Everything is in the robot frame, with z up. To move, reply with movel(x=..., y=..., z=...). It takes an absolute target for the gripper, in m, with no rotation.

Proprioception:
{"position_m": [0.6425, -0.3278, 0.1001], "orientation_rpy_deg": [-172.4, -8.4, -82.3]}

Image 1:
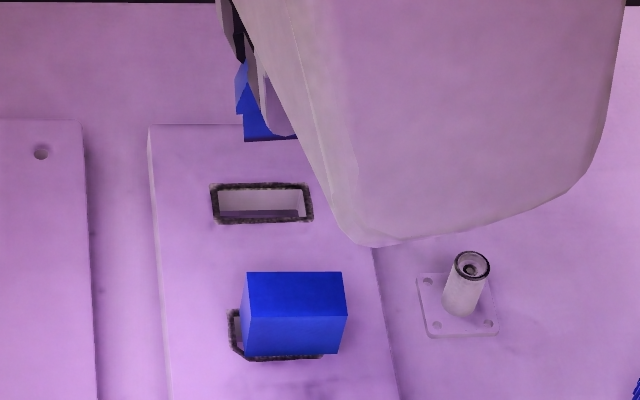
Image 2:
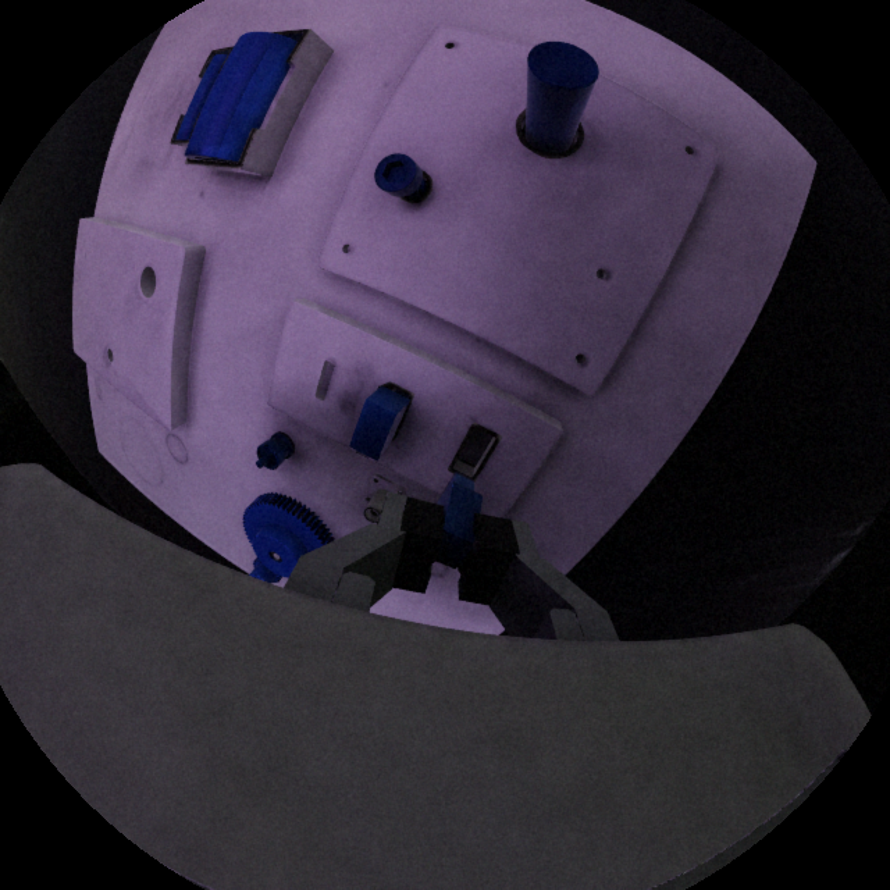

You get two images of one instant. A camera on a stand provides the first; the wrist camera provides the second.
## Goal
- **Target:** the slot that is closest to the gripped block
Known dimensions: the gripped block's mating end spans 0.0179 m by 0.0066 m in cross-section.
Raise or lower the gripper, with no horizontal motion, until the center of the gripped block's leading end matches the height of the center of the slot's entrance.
movel(x=0.6425, y=-0.3278, z=0.0699)
